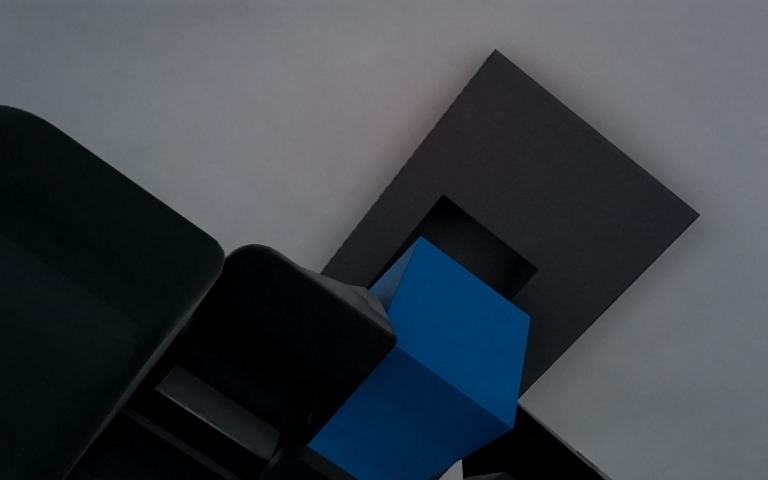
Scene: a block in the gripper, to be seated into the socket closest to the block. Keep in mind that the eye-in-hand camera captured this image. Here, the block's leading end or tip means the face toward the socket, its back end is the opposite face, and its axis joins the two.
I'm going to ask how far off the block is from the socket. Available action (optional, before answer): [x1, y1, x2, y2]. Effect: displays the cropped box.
[180, 30, 630, 480]
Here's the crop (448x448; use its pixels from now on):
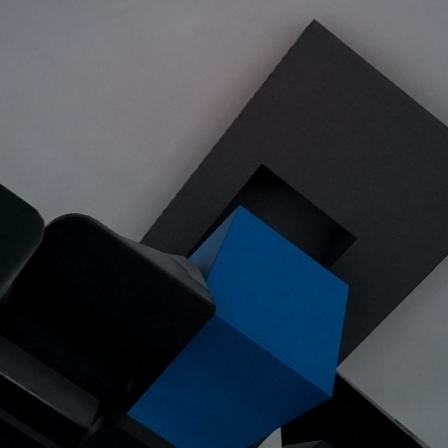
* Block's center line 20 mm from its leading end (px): (201, 359)
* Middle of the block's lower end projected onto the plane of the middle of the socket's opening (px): (224, 289)
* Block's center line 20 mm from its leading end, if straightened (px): (212, 341)
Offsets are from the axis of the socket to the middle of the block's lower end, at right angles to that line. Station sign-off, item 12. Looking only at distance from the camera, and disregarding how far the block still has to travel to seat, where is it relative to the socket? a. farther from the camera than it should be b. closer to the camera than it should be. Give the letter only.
a
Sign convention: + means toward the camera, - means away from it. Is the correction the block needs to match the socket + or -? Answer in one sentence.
The correction is +.
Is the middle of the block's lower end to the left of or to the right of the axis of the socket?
Left
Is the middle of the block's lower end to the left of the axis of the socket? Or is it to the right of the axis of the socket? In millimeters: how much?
3 mm left
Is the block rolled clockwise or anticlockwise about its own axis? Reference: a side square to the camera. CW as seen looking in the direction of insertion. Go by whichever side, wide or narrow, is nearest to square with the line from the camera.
Clockwise
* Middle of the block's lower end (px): (219, 312)
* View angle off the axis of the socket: 23 degrees
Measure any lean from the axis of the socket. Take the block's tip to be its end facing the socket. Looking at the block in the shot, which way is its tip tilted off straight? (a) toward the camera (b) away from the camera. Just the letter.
a
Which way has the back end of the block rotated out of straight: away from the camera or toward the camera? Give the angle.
Away from the camera, 21°
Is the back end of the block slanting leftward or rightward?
It slants leftward.
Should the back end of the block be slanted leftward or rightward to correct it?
It should be slanted rightward.
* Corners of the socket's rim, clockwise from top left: (261, 163), (357, 238), (211, 397), (124, 331)
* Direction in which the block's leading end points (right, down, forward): [0.29, -0.56, 0.78]
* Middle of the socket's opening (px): (235, 287)
